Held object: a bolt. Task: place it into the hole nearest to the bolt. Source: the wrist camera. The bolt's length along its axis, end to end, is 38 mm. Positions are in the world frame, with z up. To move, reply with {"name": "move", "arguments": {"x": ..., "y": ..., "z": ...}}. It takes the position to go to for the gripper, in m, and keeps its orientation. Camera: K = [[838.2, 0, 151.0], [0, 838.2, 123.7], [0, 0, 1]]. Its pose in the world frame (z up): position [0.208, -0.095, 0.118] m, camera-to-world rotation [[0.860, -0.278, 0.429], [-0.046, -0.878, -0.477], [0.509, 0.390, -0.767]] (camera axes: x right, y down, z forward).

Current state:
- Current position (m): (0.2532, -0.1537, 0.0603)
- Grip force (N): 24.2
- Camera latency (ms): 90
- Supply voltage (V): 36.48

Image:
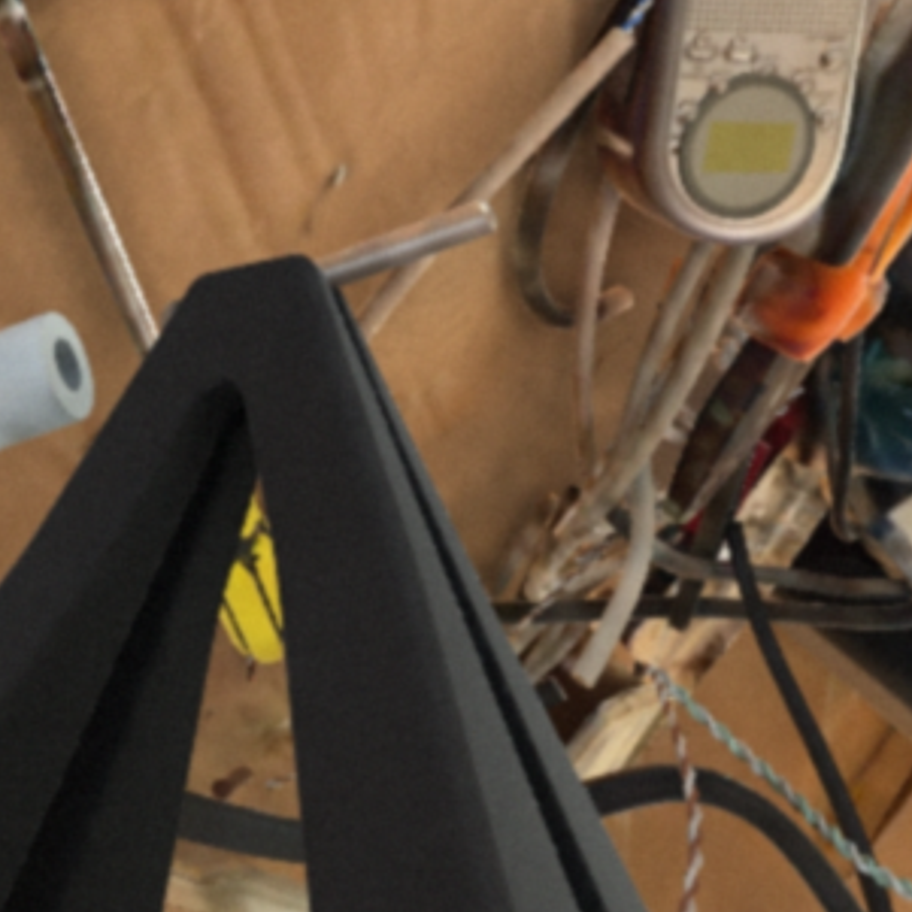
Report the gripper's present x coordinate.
0.2532 m
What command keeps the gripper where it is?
{"name": "move", "arguments": {"x": 0.2532, "y": -0.1537, "z": 0.0603}}
